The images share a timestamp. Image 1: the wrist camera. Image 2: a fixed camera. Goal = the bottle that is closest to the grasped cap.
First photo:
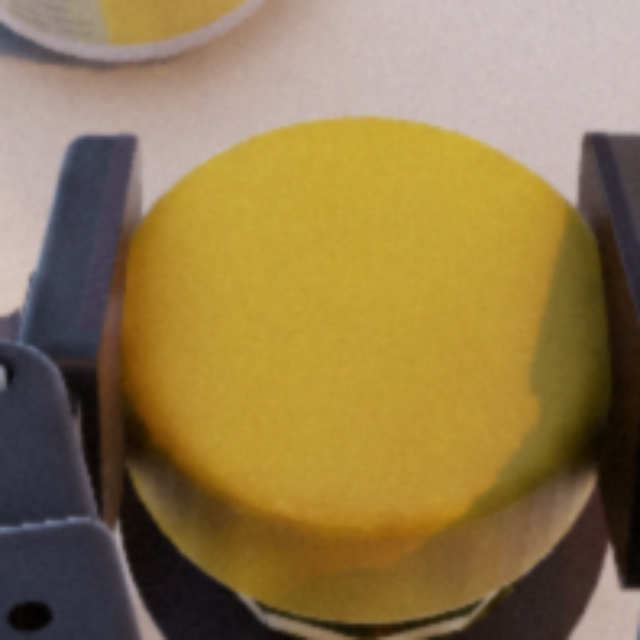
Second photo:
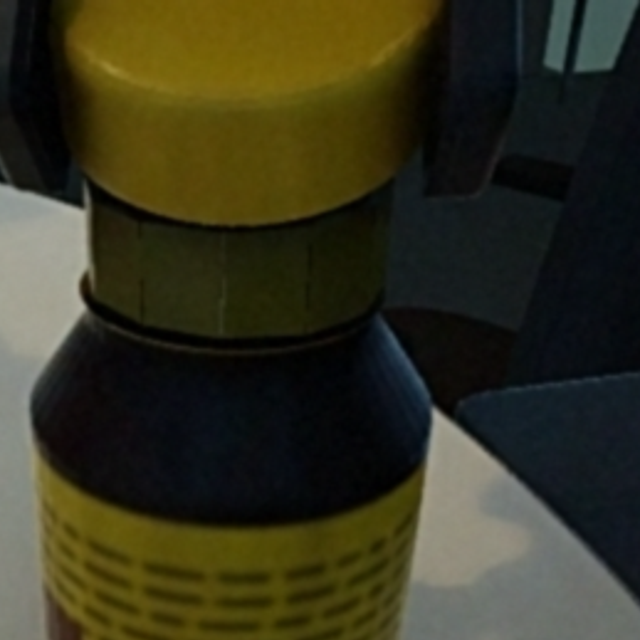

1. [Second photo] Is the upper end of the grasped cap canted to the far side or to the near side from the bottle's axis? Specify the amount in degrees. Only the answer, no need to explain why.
near side, 23 degrees
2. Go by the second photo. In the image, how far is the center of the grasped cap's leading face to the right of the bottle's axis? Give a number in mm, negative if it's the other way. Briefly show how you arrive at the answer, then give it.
Lower end at (243, 105), bottle at (235, 175)
Gap along the axis ≈ 8.3 mm
Pushed straight on, it lands at (241, 176)
Its miss has a component of 5.6 px right
Scale that way ≈ 8.58 px/mm
Offset = 5.6 / 8.58 = 0.7 mm
Answer: 0.7
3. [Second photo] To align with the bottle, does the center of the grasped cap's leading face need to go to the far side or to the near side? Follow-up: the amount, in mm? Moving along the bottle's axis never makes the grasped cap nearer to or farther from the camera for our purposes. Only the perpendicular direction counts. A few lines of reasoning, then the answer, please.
Lower end at (243, 105), bottle at (235, 175)
Gap along the axis ≈ 8.3 mm
Pushed straight on, it lands at (241, 176)
Its miss has a component of 1.0 px to the near side
Scale that way ≈ 2.7 px/mm
Offset = 1.0 / 2.7 = 0.4 mm
Answer: far side, 0.4 mm
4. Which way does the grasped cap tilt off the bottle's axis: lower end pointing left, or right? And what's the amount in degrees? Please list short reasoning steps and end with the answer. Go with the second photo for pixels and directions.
Lower end at (243, 105)
10 mm back along its center line: (243, 28)
If it were straight, that would be at (247, 12)
The difference has a component of 3.6 px left
At about 9.36 px/mm, that's 3.6 / 9.36 = 0.4 mm
Its upper end leans asin(0.4 / 10) = 2° that way, so its lower end points right
Answer: right, 2 degrees
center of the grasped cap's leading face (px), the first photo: (360, 411)
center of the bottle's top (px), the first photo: (366, 432)
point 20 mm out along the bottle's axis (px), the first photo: (369, 387)
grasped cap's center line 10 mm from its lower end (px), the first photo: (363, 342)
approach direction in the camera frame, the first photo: [0.03, 0.36, 0.93]
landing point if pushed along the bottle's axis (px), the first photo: (359, 428)
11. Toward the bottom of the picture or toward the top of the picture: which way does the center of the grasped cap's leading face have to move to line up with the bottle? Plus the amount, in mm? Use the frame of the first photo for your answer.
down, 0.4 mm
